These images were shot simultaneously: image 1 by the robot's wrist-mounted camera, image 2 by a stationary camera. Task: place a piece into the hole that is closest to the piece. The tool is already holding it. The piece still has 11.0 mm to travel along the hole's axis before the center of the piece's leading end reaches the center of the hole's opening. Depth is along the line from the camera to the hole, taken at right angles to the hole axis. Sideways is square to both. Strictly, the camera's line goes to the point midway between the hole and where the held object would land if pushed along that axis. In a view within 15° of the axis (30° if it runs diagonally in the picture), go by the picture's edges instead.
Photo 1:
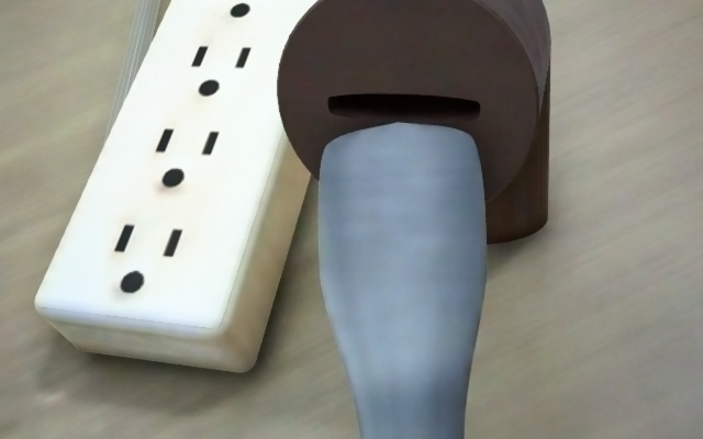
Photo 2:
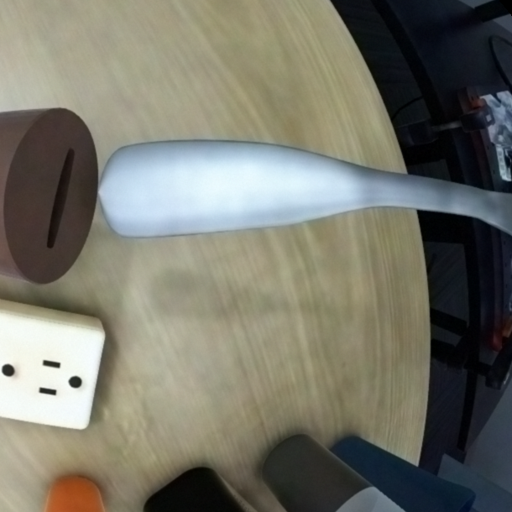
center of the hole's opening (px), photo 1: (402, 109)
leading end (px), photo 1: (399, 127)
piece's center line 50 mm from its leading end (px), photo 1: (402, 347)
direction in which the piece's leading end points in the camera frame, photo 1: [0.04, -0.55, 0.83]
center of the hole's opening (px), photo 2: (61, 197)
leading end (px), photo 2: (99, 192)
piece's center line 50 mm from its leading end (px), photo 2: (319, 188)
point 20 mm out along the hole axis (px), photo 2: (137, 207)
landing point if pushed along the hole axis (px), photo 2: (59, 188)
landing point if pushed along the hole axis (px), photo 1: (413, 98)

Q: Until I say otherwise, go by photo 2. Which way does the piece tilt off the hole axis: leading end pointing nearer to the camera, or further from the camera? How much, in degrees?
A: nearer, 4°

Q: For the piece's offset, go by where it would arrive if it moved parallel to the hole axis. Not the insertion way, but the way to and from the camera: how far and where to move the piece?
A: 2 mm farther from the camera

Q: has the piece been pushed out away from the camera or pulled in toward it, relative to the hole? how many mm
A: pulled in toward the camera, 2 mm
